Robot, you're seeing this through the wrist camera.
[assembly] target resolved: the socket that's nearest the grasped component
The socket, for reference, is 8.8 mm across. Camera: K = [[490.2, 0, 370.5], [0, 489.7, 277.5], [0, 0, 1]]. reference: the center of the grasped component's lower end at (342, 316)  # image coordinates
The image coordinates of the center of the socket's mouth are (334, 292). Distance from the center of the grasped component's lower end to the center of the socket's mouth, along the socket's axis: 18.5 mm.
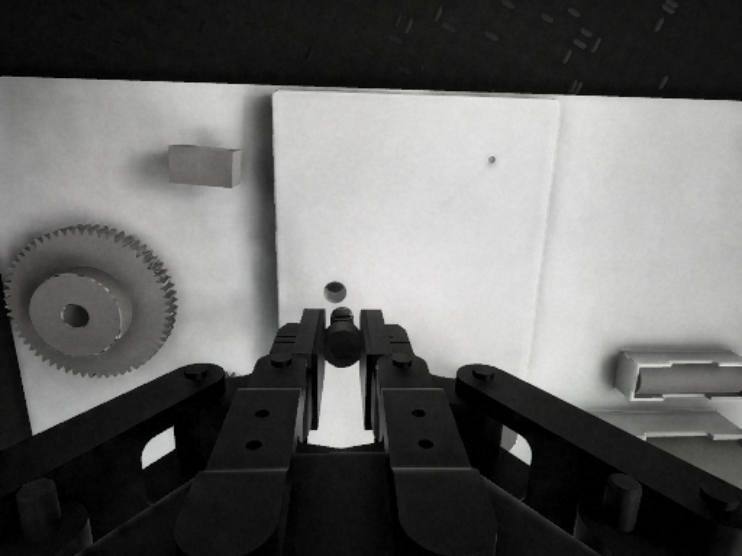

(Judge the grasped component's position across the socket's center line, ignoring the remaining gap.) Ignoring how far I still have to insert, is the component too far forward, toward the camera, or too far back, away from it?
It's too far back.

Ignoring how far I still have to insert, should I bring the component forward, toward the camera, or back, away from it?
I should bring it forward.

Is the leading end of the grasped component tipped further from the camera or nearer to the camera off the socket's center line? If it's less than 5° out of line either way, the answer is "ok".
ok

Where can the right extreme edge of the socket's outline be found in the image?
(346, 292)

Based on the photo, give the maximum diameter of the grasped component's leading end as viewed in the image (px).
23 px

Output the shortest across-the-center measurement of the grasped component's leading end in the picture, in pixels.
21 px

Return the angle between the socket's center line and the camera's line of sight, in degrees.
18°

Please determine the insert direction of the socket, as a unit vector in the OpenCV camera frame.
[-0.07, -0.29, 0.96]

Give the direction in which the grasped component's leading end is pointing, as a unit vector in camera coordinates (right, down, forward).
[-0.06, -0.28, 0.96]

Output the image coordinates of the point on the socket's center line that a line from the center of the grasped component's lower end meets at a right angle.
(334, 308)

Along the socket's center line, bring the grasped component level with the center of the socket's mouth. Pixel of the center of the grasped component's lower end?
(341, 300)
